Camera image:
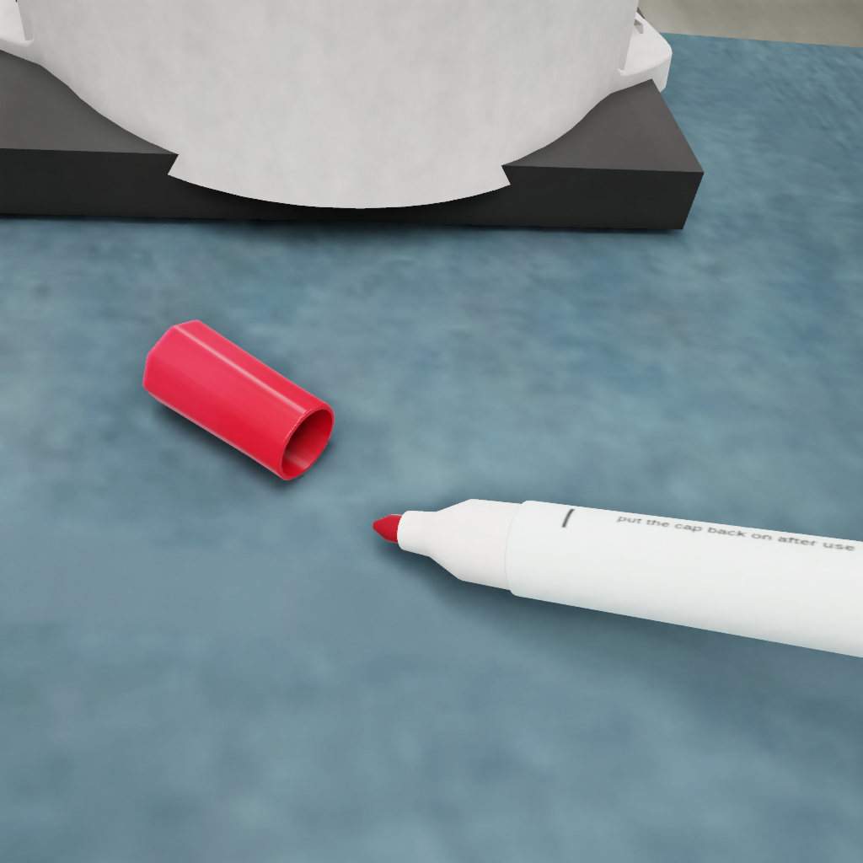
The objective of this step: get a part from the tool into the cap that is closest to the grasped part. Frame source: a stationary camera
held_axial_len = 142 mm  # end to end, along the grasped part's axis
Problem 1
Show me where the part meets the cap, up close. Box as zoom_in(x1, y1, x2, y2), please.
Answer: zoom_in(170, 280, 600, 710)
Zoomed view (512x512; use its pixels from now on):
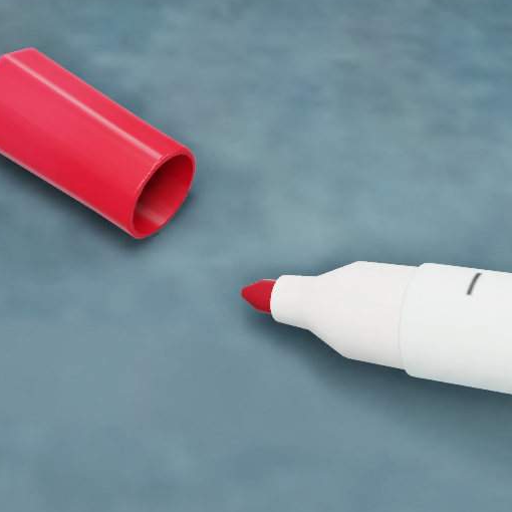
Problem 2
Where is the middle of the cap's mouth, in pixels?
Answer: [163, 194]
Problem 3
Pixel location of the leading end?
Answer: [244, 292]
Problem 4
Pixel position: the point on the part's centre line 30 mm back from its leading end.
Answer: [448, 323]
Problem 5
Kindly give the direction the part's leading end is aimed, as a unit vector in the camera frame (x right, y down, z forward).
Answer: [-0.89, -0.08, 0.45]
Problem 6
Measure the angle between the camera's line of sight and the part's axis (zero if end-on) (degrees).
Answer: 60°
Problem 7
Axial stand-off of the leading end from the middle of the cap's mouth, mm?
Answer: 19.0 mm
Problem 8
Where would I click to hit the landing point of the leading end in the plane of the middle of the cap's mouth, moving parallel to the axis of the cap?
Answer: [140, 224]
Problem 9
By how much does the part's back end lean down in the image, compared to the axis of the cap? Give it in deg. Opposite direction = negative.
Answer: -21
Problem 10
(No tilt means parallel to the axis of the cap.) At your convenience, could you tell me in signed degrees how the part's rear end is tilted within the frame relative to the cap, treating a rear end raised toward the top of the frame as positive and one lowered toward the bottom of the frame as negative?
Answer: +21°
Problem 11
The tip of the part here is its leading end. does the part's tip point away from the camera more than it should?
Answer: yes
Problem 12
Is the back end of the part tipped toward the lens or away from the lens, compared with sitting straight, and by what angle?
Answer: Toward the lens, 13°
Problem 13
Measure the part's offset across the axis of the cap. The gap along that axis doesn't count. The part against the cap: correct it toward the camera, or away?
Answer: away
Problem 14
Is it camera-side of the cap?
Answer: Yes.
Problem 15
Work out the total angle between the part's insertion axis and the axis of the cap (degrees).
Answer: 25°
